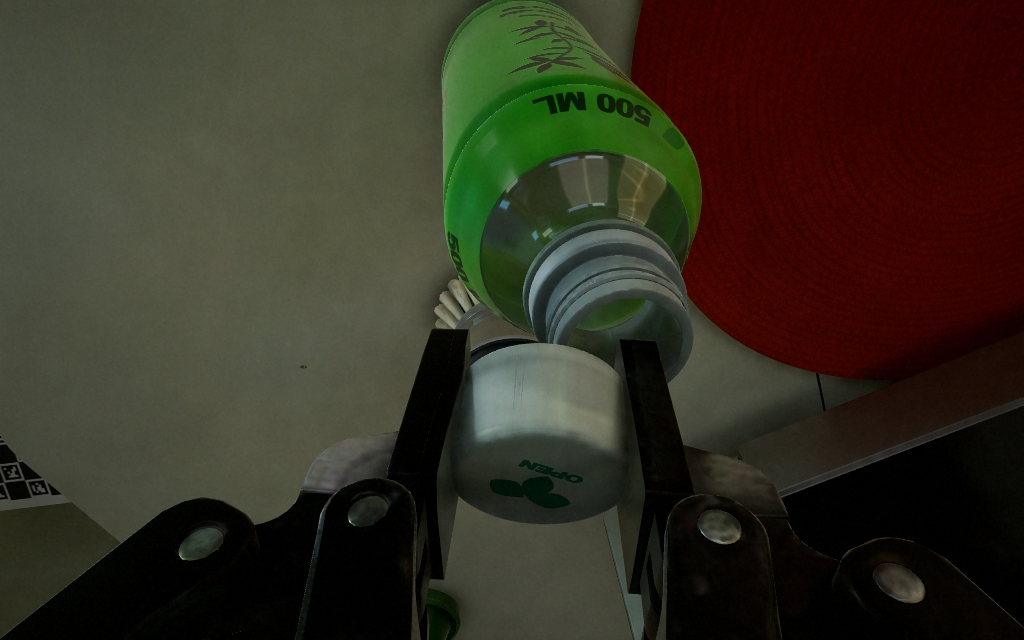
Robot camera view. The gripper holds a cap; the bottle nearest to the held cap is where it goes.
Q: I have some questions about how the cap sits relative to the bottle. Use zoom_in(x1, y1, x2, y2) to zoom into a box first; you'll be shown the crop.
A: zoom_in(390, 100, 920, 630)
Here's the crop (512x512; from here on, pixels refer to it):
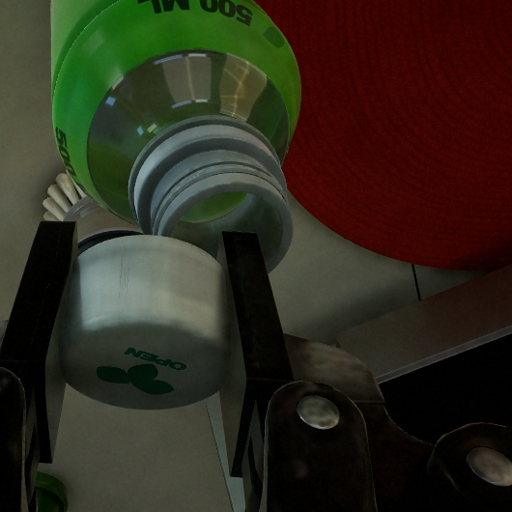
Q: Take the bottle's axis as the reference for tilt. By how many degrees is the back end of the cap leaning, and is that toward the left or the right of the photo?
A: 11°, toward the left.
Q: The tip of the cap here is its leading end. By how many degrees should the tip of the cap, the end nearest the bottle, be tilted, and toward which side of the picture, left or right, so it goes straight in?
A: 11° to the left
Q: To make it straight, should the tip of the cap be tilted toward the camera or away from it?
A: The tip should be tilted 11° away from the camera.
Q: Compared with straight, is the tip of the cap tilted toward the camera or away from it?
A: The tip is tilted 11° toward the camera.
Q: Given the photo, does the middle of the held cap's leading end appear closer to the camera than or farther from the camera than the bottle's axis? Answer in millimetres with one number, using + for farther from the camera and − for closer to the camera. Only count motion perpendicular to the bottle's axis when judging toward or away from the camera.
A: 0
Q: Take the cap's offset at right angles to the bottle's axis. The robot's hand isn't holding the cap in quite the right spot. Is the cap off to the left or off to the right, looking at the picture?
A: It's off to the left.
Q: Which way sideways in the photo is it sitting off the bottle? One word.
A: left
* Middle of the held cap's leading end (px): [146, 286]
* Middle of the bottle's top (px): [226, 240]
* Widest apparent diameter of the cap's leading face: 165 px
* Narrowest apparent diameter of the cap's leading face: 100 px
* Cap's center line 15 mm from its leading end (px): [144, 359]
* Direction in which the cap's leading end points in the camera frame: [0.05, -0.72, 0.69]
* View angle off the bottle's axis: 39°
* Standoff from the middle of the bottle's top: 6 mm
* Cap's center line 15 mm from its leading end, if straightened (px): [157, 345]
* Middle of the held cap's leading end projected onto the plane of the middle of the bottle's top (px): [142, 266]
